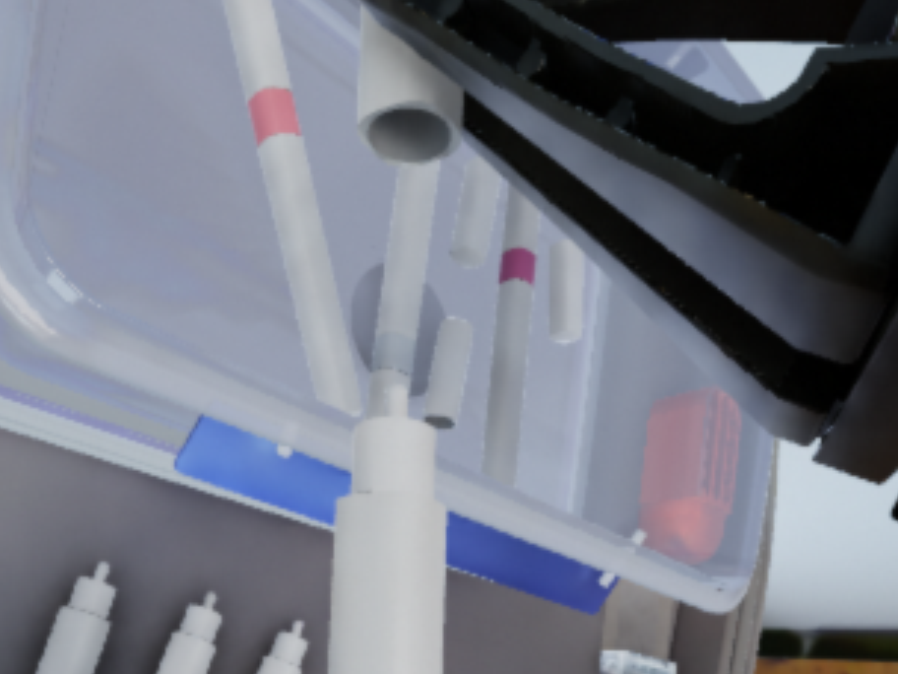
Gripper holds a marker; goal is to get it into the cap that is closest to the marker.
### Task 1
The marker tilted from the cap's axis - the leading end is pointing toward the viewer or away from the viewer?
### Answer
Away
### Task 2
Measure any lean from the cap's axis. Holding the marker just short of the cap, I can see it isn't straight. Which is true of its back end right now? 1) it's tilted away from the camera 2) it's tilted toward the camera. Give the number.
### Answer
2
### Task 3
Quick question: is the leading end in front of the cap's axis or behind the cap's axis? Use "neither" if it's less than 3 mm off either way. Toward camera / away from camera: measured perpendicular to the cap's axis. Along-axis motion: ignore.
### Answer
In front
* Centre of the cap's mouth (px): [409, 136]
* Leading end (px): [396, 384]
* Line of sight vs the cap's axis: 58°
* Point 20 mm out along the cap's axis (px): [403, 288]
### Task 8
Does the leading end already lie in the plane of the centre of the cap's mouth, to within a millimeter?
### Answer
No
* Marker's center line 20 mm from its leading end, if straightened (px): [390, 543]
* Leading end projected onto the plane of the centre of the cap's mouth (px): [406, 117]
